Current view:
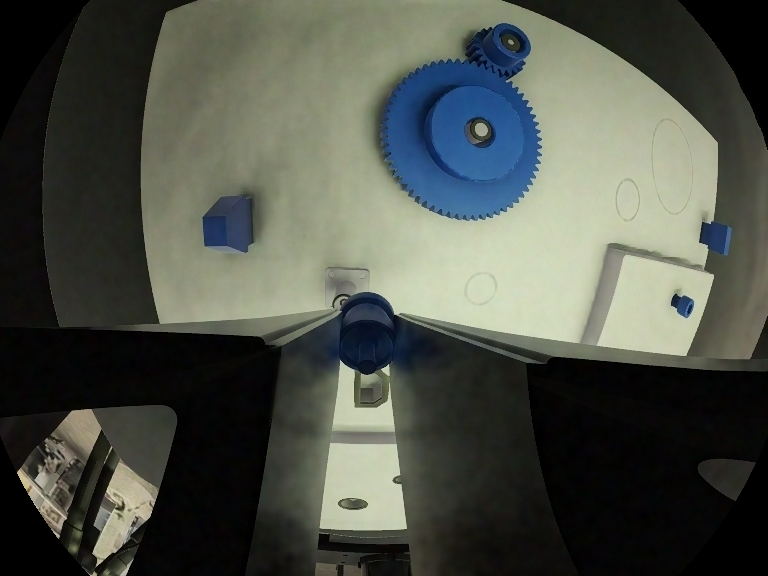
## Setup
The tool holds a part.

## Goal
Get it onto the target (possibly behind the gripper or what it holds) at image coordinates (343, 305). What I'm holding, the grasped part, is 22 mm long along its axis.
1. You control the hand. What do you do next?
Move the part 7.1 mm left and 8.1 mm to the far side. Then slide it straight on.
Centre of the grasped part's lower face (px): x=366, y=317
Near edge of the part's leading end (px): x=369, y=291
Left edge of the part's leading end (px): x=338, y=314
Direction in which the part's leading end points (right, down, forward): [-0.06, -0.35, 0.94]
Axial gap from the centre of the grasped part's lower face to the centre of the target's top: 24.2 mm
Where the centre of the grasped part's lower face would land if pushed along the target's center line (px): x=366, y=285
